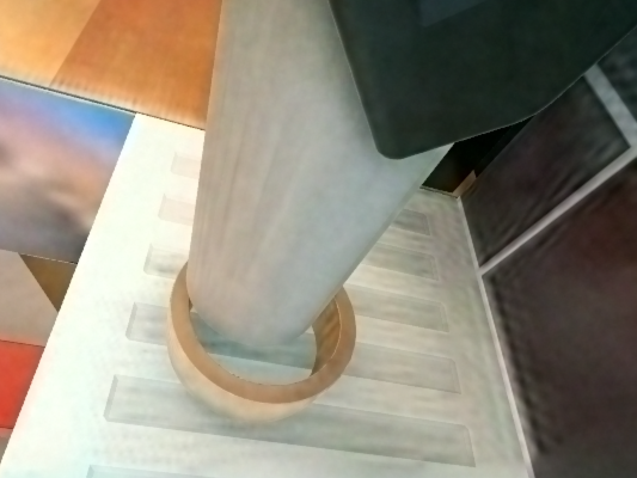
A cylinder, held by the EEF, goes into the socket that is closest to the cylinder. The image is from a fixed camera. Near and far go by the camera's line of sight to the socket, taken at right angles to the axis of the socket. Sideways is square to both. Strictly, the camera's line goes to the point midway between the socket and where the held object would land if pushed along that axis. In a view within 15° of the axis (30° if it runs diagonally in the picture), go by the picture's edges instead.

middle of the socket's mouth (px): (268, 309)
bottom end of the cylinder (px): (255, 283)
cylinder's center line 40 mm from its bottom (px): (327, 115)
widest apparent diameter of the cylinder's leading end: 138 px
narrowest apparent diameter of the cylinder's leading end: 114 px
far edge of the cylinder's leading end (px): (279, 237)
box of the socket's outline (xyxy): [190, 246, 340, 383]
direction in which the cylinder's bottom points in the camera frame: [-0.24, 0.47, 0.85]
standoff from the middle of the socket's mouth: 1.9 mm
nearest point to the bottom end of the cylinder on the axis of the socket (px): (270, 305)
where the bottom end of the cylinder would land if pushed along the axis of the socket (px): (253, 288)
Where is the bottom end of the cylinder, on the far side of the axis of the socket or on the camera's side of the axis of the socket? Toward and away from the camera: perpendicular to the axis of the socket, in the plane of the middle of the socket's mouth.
far side
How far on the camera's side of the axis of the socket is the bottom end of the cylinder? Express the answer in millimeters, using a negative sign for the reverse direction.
-3.3
